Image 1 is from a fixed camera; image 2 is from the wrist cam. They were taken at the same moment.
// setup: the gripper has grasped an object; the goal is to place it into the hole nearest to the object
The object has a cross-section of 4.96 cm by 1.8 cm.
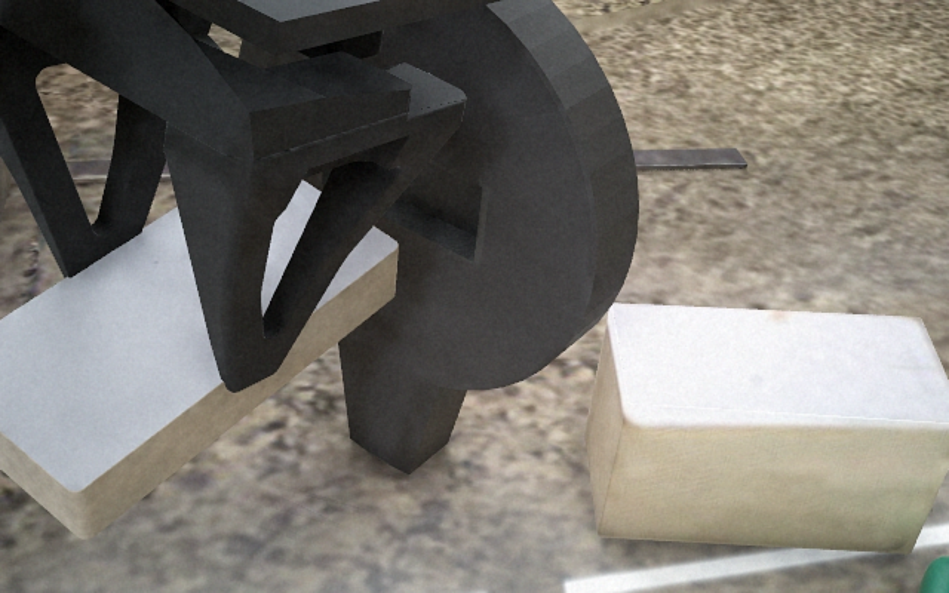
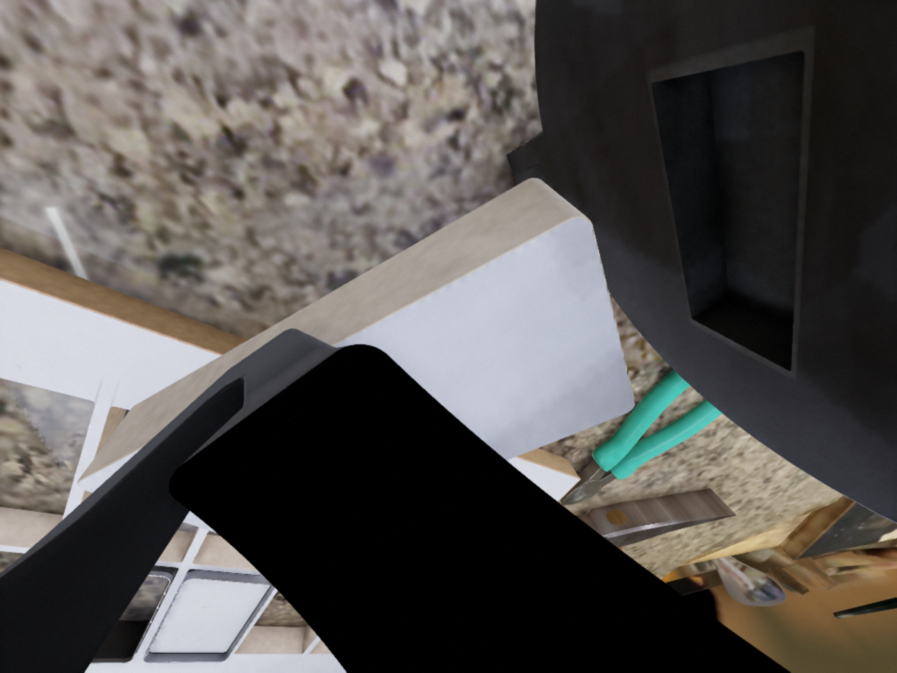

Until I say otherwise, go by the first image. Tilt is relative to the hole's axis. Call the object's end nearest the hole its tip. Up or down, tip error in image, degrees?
Up 5°

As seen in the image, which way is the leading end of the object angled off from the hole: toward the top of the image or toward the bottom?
top

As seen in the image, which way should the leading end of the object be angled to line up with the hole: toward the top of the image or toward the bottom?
bottom

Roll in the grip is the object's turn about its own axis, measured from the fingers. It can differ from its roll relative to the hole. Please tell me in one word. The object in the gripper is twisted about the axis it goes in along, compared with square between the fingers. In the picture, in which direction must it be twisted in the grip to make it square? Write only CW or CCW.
CCW

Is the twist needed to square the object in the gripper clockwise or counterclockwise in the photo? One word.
counterclockwise

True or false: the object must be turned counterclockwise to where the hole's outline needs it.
True

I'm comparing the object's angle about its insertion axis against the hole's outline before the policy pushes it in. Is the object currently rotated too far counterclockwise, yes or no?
No.

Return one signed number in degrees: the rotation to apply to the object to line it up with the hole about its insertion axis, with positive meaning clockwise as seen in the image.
-7

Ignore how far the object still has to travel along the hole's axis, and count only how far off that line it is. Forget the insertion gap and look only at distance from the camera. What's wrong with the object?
Too far from the camera.

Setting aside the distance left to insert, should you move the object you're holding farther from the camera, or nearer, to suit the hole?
Nearer

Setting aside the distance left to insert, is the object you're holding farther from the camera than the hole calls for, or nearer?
Farther

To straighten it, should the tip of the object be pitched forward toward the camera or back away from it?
The tip should be pitched back away from the camera.
